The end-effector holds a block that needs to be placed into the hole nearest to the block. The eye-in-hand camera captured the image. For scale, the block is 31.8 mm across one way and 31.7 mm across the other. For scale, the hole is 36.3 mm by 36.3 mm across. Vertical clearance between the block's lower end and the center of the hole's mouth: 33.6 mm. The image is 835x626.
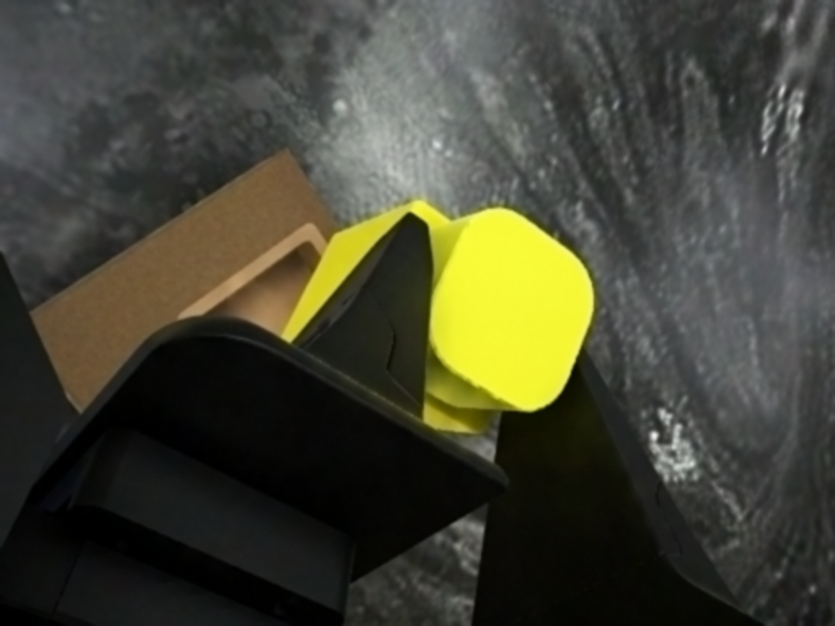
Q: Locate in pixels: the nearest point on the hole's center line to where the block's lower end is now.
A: (349, 338)

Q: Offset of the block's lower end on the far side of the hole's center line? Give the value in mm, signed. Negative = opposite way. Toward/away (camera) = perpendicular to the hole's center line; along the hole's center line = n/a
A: 3.4

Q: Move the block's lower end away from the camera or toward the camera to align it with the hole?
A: Toward

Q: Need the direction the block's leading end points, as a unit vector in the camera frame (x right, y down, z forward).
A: [-0.48, 0.07, 0.87]

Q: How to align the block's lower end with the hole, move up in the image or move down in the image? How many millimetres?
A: 2.1 mm down

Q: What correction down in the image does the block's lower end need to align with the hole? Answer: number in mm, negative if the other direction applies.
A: 2.1

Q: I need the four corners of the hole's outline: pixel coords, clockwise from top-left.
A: (194, 320), (308, 238), (382, 349), (279, 436)

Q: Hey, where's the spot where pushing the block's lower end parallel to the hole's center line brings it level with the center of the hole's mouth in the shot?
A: (306, 328)

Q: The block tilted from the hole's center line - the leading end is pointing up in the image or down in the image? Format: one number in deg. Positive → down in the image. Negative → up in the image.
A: 4

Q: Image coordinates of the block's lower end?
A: (363, 329)

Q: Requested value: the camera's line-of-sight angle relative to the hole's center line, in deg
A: 21

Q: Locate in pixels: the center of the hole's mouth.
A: (294, 336)

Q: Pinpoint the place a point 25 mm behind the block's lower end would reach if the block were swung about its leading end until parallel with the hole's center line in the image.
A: (419, 329)

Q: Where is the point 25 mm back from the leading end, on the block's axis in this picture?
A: (417, 321)

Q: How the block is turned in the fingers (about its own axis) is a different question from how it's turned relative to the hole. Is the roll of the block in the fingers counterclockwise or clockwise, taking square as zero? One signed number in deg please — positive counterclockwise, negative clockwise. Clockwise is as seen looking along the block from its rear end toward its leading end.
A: 1

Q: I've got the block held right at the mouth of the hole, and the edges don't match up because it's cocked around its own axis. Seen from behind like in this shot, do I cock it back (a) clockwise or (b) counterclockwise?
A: a

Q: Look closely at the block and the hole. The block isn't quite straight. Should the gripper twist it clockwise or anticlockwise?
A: clockwise
